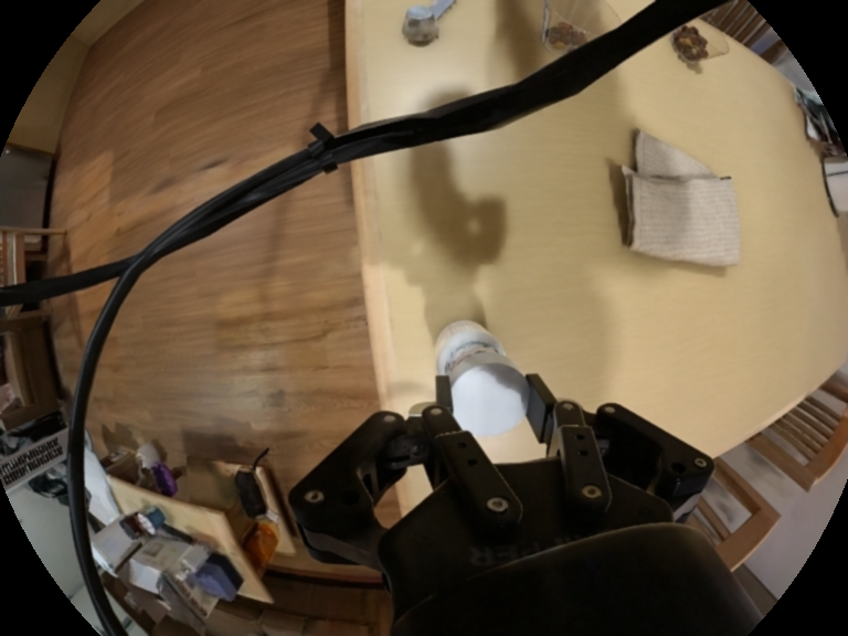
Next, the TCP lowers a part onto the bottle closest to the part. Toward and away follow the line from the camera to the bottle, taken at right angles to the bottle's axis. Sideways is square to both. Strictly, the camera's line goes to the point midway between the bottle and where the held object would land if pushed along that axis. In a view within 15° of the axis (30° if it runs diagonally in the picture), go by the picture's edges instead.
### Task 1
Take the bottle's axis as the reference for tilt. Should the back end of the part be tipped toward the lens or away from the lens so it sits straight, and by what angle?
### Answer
Toward the lens, 4°
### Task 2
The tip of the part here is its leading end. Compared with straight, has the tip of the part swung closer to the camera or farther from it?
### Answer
closer
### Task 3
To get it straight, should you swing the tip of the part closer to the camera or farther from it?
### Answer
farther
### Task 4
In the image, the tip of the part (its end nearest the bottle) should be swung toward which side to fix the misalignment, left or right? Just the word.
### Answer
left
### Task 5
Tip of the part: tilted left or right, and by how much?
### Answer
Right by 4°
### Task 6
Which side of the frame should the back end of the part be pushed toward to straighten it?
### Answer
Right
